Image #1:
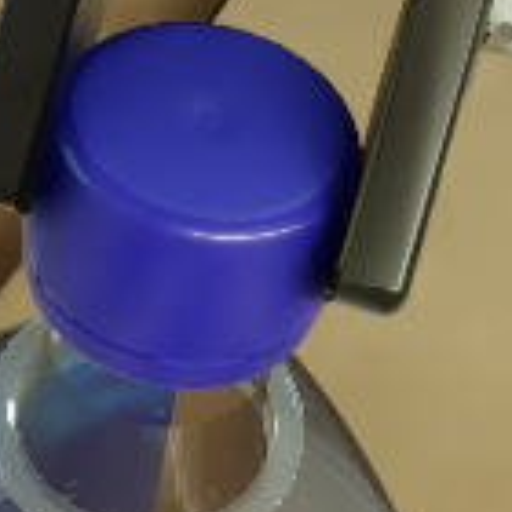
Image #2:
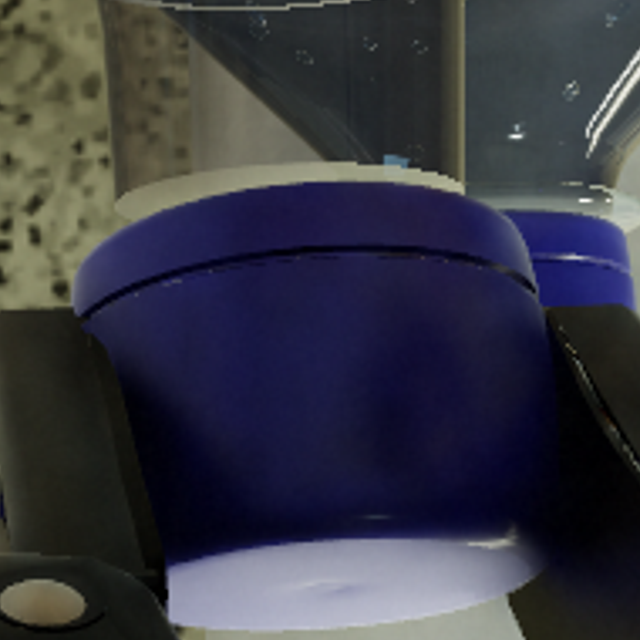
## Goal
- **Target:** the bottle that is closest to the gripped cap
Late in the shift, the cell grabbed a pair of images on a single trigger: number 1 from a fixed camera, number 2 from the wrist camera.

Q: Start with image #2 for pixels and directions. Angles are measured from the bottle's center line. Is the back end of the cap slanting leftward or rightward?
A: It slants rightward.
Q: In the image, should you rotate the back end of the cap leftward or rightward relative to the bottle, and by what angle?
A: Leftward, 3°
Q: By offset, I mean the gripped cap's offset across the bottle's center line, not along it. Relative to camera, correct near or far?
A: Far
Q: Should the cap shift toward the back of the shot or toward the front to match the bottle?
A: Toward the back
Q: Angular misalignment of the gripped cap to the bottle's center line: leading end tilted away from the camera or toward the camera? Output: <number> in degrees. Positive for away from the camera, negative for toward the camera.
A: 9
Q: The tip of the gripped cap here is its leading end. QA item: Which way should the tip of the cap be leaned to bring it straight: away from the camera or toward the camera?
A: The tip should be leaned 9° toward the camera.
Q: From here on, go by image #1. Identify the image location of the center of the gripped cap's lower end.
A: [171, 278]
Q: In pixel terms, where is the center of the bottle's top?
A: [162, 326]
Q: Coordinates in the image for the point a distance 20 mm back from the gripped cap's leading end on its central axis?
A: [206, 133]
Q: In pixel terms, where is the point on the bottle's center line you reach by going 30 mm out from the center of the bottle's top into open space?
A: [193, 147]
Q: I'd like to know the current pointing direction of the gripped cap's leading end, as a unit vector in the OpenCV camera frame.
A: [-0.15, 0.62, 0.77]
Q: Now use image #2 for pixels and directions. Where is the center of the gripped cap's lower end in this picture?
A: [294, 261]
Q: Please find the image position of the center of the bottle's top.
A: [287, 202]
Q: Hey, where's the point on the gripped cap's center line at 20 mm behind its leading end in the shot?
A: [321, 559]
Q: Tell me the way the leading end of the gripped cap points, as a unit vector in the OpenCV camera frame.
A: [-0.02, -0.95, 0.31]
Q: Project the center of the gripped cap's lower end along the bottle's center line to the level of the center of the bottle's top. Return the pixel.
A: [291, 193]
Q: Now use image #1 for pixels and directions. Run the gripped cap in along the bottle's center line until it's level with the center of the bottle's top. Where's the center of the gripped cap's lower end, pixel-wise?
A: [167, 303]
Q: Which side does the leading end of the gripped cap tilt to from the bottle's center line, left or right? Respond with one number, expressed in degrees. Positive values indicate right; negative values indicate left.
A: -2
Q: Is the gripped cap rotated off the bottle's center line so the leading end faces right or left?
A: Left
